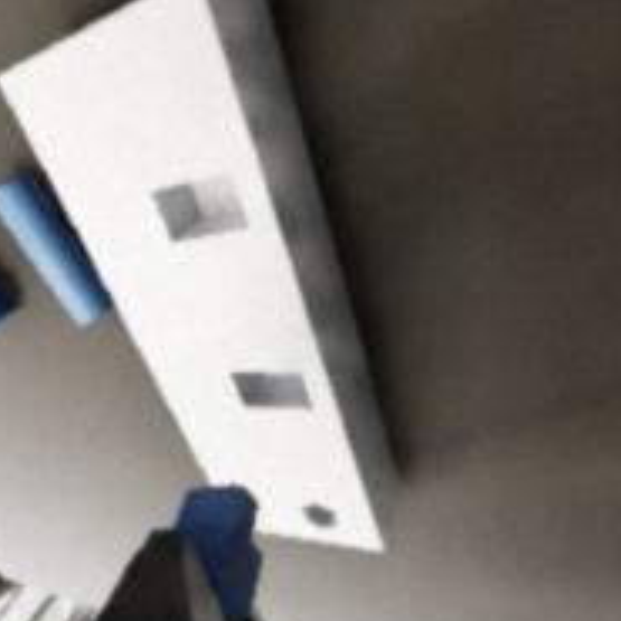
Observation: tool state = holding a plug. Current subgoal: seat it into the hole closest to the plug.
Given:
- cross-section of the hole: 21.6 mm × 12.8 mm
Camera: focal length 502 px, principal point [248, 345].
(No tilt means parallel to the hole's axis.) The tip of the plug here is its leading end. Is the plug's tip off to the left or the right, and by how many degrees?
The left, 11°
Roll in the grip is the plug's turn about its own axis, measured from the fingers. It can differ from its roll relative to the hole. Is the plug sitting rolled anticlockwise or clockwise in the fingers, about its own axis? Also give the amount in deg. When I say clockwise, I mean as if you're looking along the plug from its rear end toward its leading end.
Clockwise, 7°
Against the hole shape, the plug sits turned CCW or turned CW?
CCW
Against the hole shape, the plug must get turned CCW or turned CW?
CW
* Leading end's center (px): [219, 497]
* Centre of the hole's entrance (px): [270, 390]
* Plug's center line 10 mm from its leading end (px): [206, 539]
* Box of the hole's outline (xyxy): [229, 370, 313, 409]
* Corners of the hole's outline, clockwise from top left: [229, 372], [300, 370], [313, 409], [244, 407]
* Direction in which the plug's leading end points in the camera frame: [0.22, -0.65, 0.73]
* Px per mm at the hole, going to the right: 3.7
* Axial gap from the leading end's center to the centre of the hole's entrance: 35.5 mm
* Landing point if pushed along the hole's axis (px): [277, 393]
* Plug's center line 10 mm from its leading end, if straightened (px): [197, 535]
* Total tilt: 11°
